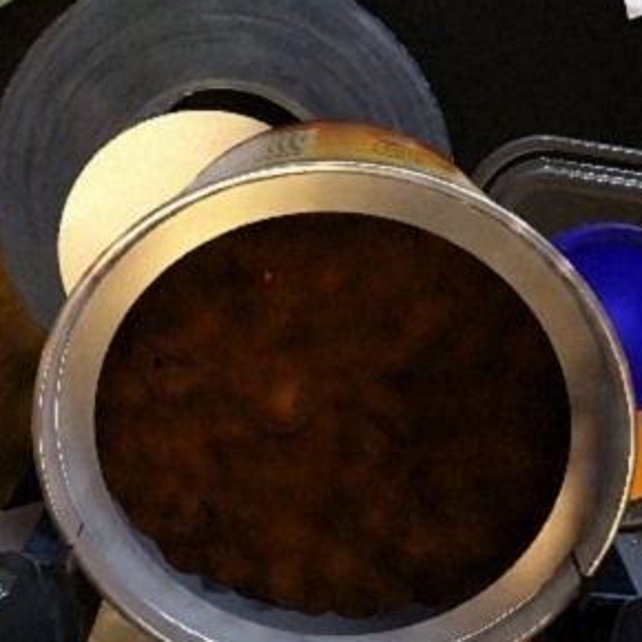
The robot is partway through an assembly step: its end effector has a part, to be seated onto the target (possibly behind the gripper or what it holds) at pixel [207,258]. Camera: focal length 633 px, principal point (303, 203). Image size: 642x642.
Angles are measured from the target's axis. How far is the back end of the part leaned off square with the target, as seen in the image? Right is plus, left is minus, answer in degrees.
-4°

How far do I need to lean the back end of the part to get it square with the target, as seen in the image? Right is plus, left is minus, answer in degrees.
4°

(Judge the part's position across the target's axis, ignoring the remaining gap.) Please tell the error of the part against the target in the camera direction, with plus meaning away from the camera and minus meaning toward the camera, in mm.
+5.3 mm

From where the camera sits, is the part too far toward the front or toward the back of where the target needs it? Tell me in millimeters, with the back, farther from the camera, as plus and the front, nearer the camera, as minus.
+5.3 mm

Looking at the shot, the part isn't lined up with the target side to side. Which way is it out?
Right

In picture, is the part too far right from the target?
Yes

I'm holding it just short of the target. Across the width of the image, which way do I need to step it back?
To the left.
